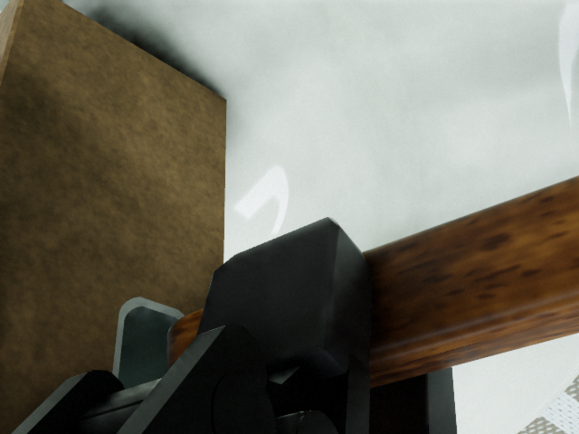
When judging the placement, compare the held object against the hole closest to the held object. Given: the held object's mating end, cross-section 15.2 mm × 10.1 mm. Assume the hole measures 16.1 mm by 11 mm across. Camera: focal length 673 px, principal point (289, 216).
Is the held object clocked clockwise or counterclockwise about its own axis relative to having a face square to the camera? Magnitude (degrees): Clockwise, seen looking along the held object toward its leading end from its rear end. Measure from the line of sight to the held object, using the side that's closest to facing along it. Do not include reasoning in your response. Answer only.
Clockwise, 23 degrees
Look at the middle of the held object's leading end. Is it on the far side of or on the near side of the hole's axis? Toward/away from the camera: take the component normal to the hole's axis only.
Far side
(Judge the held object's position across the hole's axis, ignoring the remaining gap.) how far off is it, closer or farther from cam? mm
farther, 1.9 mm
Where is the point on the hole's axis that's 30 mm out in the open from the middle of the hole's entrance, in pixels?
(305, 285)
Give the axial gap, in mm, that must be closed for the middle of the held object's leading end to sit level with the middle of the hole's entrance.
1.3 mm
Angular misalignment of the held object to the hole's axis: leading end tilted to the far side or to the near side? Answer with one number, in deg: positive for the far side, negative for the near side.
-8
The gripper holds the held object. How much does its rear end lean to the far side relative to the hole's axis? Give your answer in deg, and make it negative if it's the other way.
+8
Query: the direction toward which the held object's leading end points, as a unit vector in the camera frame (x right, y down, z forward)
[-0.81, 0.34, 0.49]
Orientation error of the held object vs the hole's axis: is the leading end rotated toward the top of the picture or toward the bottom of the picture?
Up
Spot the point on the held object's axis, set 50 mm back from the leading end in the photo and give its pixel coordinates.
(527, 271)
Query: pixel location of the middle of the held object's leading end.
(179, 377)
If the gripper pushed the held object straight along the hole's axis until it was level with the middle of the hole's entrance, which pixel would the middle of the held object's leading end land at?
(174, 380)
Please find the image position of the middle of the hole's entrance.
(154, 363)
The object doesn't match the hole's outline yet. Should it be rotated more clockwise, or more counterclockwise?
It should be rotated more clockwise.
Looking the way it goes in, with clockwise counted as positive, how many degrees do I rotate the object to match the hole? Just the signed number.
+4
